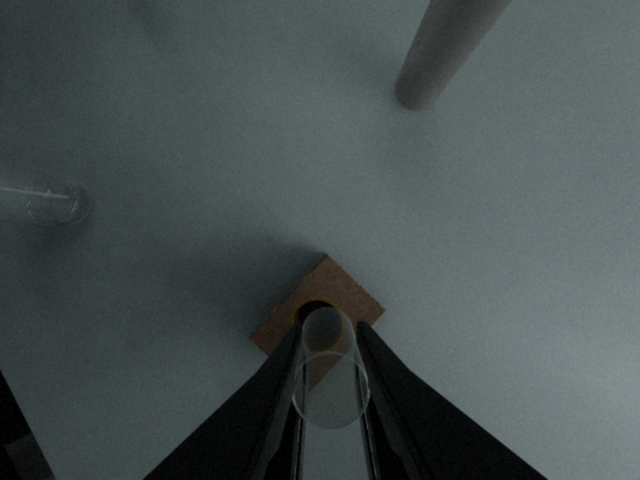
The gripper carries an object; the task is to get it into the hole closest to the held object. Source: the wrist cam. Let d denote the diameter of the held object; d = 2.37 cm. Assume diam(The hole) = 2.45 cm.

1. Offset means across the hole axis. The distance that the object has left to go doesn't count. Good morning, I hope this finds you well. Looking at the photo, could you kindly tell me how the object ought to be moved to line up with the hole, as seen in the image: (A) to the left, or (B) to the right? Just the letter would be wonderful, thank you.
A
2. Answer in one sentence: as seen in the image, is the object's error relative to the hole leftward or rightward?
Its error is rightward.
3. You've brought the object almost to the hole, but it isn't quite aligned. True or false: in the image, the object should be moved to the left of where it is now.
True
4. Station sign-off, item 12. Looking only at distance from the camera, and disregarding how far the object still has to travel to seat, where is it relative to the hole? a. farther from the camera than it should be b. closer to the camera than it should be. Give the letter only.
a
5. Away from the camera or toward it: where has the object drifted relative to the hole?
Away from it
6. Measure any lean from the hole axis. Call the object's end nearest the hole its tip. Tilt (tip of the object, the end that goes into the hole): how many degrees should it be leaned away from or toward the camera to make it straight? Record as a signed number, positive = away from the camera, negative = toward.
3.5°
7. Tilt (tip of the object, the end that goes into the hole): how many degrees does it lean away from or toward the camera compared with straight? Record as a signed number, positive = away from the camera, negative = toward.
-3.5°
